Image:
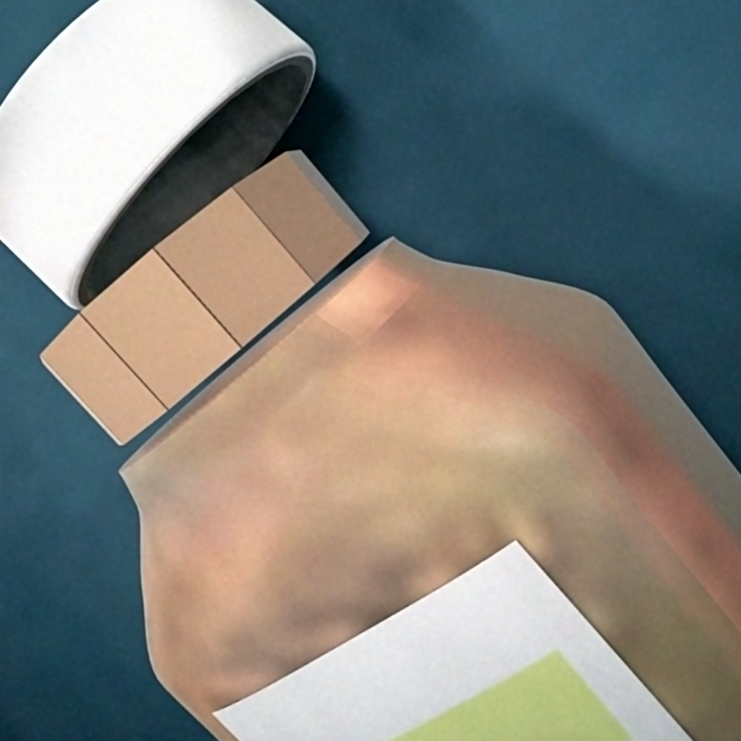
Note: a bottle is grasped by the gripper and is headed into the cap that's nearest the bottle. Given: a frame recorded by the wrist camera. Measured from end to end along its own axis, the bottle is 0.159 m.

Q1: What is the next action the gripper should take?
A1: Swing the bottle's rear end 7 degrees up in the image and 5 degrees closer to the camera, pivoting on its leading end. Move the bottle 8.0 mm up in the image and 10.0 mm farther from the camera. Then slide it straight in.
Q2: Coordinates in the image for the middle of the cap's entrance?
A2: (201, 184)
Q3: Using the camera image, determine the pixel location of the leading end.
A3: (174, 254)
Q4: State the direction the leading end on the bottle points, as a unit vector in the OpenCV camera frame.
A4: [-0.64, -0.76, -0.14]
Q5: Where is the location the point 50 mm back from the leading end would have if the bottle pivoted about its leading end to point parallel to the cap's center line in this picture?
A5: (512, 556)
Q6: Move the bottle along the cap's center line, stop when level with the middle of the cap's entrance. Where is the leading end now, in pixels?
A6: (137, 222)
